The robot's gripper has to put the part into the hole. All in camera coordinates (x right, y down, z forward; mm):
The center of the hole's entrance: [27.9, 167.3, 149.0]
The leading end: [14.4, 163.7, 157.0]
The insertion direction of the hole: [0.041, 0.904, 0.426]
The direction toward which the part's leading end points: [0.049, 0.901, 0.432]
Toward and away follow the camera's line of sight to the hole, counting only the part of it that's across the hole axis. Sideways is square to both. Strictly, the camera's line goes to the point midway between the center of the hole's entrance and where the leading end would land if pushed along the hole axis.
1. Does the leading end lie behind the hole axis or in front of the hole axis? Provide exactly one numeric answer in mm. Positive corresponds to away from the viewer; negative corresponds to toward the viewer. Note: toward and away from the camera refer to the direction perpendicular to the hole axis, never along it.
6.2
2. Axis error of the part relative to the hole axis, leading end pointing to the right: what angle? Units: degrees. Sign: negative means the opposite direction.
0
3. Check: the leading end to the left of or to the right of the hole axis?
Left
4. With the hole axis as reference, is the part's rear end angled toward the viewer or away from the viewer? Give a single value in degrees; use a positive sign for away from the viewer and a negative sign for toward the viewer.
0
